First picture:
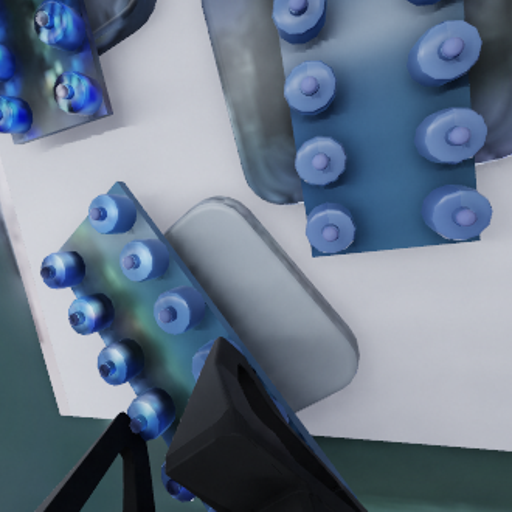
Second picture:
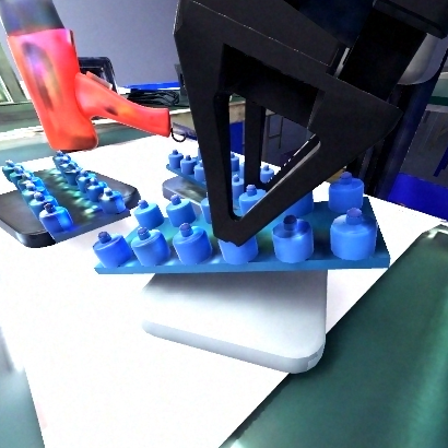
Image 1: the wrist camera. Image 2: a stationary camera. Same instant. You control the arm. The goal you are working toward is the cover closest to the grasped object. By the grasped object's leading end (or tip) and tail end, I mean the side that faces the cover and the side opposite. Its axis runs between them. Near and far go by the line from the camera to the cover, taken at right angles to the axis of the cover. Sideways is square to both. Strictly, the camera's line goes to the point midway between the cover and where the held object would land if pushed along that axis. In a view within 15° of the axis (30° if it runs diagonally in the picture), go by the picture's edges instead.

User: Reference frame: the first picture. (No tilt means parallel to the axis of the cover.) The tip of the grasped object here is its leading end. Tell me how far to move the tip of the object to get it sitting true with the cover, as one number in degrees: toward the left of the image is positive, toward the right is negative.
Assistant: 13°
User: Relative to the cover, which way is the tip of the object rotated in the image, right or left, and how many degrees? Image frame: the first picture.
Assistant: Right, 13 degrees
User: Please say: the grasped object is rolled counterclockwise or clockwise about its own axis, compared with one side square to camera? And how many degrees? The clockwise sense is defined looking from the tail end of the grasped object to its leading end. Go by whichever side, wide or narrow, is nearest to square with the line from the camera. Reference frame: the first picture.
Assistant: counterclockwise, 4°
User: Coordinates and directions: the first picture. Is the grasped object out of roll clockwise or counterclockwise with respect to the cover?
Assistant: counterclockwise
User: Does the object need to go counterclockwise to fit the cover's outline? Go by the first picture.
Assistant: No
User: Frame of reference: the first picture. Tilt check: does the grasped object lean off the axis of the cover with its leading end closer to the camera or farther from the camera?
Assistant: farther
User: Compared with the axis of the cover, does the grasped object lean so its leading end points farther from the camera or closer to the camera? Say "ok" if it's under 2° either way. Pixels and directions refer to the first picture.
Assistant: farther
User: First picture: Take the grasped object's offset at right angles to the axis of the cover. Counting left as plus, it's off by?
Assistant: 8.5 mm
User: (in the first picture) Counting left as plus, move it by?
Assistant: -8.5 mm
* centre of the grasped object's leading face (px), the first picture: [179, 353]
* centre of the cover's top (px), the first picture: [208, 338]
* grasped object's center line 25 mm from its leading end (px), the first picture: [150, 372]
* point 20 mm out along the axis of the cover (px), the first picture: [196, 358]
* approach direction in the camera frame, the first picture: [0.33, -0.23, 0.91]
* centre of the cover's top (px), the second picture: [243, 268]
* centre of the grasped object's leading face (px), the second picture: [230, 240]
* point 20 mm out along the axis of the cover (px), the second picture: [244, 245]
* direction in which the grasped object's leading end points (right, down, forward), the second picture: [0.22, 0.78, 0.58]
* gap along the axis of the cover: 24.5 mm
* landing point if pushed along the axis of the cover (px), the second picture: [231, 268]
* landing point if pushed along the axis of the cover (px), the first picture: [195, 329]
